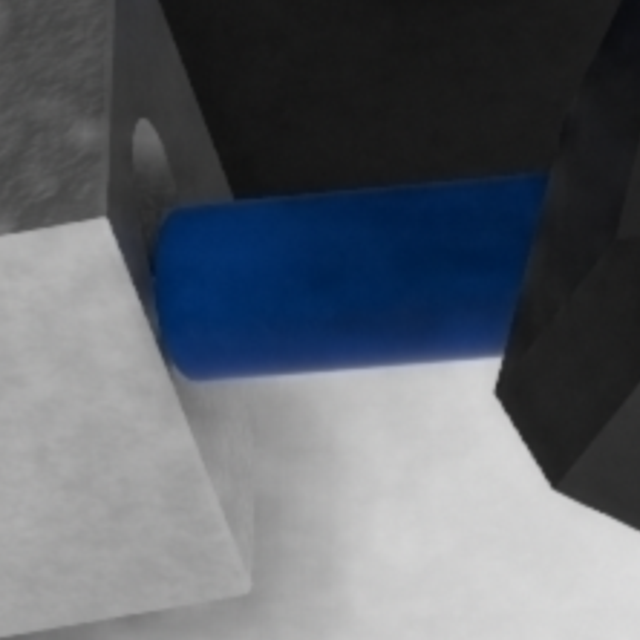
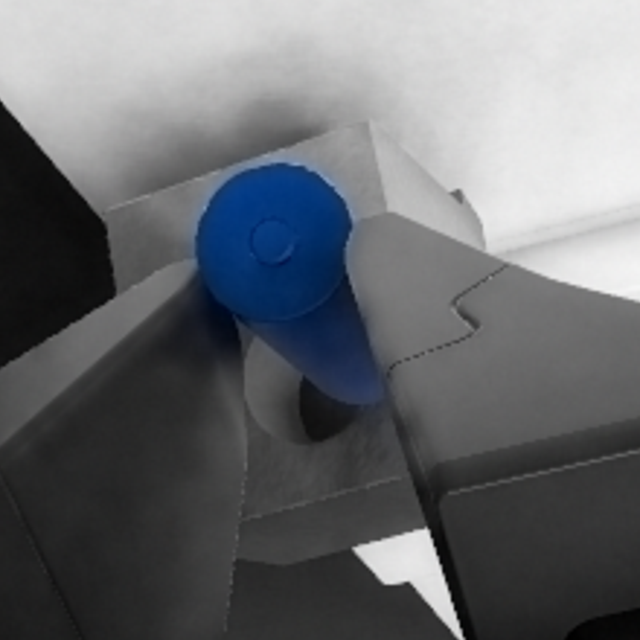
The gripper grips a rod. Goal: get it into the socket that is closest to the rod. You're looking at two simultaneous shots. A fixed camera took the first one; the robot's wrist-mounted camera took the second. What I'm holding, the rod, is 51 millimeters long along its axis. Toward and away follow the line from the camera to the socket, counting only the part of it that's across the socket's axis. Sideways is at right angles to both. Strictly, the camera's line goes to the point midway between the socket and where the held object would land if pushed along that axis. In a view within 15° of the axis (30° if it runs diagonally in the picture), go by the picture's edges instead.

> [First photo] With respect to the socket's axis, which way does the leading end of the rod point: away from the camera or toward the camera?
Away

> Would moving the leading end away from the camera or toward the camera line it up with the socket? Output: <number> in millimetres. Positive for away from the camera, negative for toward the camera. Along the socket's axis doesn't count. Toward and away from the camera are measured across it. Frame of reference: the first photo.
5.1

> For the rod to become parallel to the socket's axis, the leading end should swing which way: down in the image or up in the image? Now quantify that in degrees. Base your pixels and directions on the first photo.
Down, 5 degrees

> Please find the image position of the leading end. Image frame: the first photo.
(181,295)

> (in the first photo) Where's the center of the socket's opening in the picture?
(161,222)

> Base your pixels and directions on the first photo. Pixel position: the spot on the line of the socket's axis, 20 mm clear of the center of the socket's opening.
(399,179)

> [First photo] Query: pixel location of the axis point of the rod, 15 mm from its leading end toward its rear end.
(354,280)

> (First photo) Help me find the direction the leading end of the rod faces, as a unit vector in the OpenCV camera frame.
[-0.92, 0.08, 0.38]

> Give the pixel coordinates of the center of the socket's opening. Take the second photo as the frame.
(307,372)

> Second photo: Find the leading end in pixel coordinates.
(360,344)

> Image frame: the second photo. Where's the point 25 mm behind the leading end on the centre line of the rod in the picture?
(324,300)

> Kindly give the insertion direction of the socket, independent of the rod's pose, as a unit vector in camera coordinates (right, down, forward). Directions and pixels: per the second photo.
[0.34, 0.24, 0.91]

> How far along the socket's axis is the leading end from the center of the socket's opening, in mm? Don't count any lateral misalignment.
1.6 mm

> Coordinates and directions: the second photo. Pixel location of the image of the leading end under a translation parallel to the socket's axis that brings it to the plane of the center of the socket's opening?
(365,347)

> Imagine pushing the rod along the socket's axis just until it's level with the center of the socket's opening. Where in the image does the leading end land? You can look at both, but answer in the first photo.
(162,298)

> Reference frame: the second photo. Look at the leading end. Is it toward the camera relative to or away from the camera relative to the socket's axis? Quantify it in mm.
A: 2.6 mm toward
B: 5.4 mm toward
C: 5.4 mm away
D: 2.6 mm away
B

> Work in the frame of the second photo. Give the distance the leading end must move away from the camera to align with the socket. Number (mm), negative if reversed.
5.4
